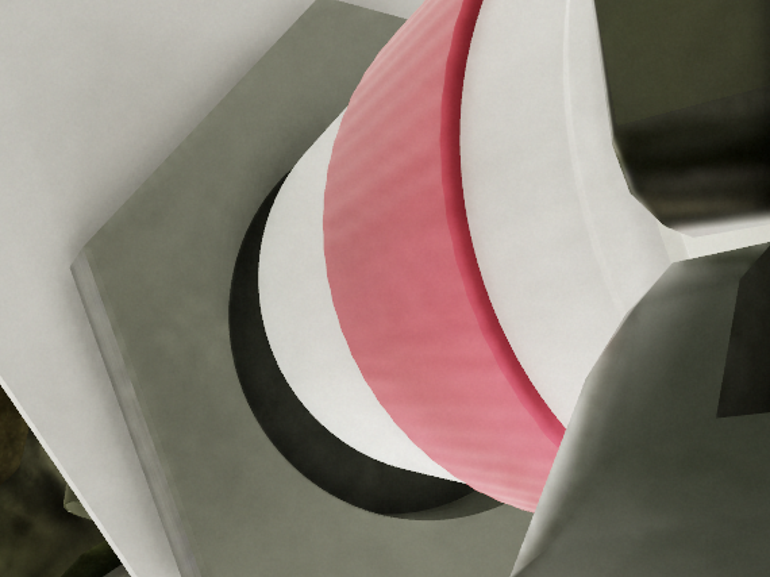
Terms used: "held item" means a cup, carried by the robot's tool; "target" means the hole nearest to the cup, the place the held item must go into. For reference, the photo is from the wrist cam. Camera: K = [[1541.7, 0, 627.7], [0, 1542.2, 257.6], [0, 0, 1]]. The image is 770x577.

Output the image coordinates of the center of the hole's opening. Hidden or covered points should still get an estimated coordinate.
(434, 316)
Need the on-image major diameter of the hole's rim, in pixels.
403 px
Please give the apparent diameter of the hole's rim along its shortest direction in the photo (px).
388 px
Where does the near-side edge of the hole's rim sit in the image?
(237, 375)
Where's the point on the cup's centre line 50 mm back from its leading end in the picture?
(558, 248)
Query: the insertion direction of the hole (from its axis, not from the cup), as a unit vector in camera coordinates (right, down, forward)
[-0.40, 0.11, 0.91]
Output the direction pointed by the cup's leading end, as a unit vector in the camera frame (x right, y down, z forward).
[-0.44, 0.12, 0.89]
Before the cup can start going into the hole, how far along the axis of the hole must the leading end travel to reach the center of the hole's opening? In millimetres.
3 mm
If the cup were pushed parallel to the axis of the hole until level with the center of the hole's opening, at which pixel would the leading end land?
(441, 284)
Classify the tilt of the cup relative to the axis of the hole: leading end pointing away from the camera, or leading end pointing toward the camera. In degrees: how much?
Toward, 2.7 degrees
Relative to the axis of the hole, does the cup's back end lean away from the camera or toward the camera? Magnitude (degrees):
Away, 2.7 degrees
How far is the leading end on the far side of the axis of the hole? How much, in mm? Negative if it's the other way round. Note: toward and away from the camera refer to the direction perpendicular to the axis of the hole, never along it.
3
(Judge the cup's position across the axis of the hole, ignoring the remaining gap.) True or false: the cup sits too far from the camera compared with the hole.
True
